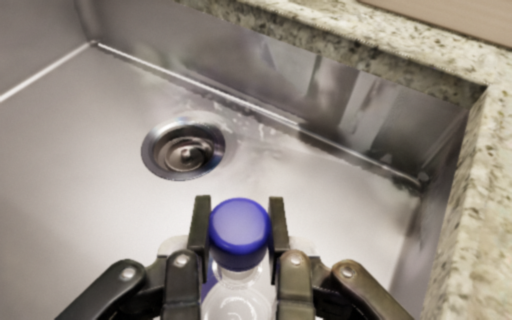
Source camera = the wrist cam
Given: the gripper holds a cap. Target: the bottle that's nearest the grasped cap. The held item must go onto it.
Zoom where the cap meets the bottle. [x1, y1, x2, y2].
[190, 190, 300, 300]
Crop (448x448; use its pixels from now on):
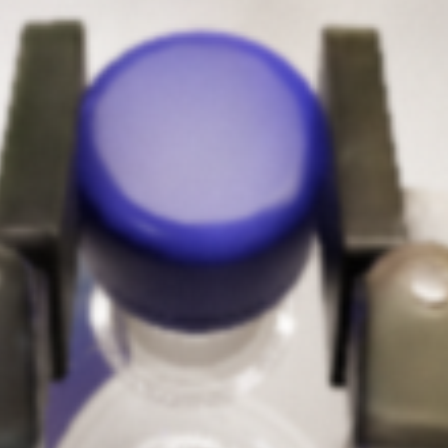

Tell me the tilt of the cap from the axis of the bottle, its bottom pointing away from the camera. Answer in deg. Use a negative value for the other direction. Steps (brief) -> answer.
If it were straight, the cap would be seen about 23° from end-on
It's seen about 26° from end-on
Its top leans 26 - 23 = 3° farther from the camera, so its bottom points closer to the camera
=> -3

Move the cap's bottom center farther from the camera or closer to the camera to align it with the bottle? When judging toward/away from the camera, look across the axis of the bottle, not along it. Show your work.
Bottom at (197, 218), bottle at (196, 248)
Gap along the axis ≈ 17.0 mm
Pushed straight on, it lands at (196, 269)
Its miss has a component of 21.0 px closer to the camera
Scale that way ≈ 7.1 px/mm
Offset = 21.0 / 7.1 = 3.0 mm
=> Farther

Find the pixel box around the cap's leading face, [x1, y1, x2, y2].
[78, 114, 316, 334]

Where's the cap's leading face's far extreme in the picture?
(199, 114)

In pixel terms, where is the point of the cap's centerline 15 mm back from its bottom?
(199, 159)

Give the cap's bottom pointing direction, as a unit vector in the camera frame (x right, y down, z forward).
[-0.06, 0.65, 0.76]

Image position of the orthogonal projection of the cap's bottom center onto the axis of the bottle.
(197, 196)
